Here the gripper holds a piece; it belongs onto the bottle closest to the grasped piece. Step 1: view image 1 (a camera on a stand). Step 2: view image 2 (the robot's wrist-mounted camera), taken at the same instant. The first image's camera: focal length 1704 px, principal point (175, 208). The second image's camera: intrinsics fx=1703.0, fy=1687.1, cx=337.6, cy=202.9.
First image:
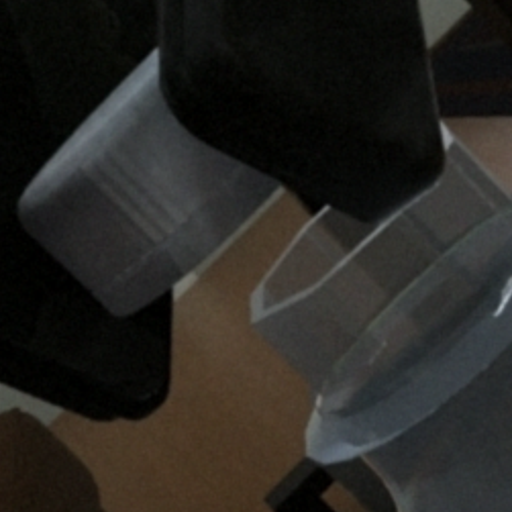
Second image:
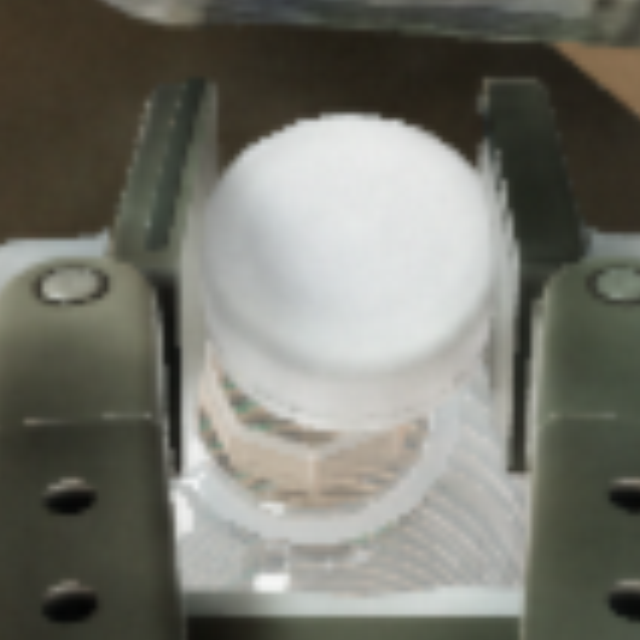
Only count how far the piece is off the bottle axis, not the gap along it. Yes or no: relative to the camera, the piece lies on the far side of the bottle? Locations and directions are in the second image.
Yes
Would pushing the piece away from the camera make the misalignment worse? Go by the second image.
Yes
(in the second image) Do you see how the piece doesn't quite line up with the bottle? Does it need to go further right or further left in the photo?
It needs to go further left.
